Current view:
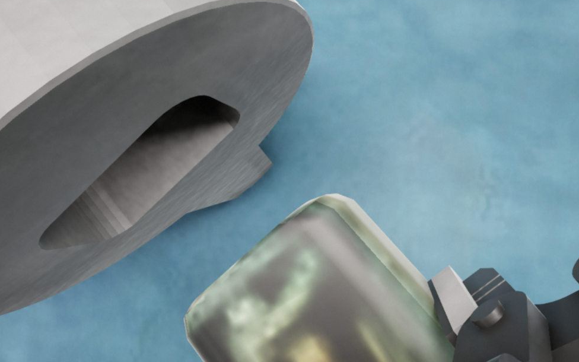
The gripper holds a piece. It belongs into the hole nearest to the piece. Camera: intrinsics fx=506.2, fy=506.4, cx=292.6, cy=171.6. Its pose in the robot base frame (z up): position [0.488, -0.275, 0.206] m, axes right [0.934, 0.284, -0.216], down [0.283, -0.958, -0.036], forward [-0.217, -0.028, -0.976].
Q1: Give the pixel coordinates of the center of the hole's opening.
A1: [148, 176]

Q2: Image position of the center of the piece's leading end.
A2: [262, 249]

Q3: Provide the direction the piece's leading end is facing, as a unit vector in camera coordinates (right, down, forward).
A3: [-0.64, -0.74, 0.17]

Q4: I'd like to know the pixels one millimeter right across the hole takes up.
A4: 4.2

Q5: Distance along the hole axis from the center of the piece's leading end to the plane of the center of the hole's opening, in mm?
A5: 31.8 mm

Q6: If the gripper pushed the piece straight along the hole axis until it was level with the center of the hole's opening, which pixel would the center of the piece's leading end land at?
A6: [178, 148]

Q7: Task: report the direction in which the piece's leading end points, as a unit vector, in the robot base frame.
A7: [-0.85, 0.53, 0.00]

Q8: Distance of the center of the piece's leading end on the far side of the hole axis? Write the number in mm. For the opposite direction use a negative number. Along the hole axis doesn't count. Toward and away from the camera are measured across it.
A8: -2.2

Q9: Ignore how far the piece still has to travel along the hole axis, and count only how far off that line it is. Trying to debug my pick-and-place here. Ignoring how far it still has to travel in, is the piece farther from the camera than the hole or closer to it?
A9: Closer

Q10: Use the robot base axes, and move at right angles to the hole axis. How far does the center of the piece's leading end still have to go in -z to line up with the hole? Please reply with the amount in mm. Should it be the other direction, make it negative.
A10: -1.1

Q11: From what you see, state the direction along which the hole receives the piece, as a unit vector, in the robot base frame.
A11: [-0.85, 0.52, 0.00]

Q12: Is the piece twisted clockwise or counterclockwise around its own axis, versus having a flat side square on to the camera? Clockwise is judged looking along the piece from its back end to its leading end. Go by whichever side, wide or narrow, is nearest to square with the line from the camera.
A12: counterclockwise

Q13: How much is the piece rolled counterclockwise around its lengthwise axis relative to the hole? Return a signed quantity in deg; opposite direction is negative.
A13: 1

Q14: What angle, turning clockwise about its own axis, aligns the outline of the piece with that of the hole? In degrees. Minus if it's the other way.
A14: 1
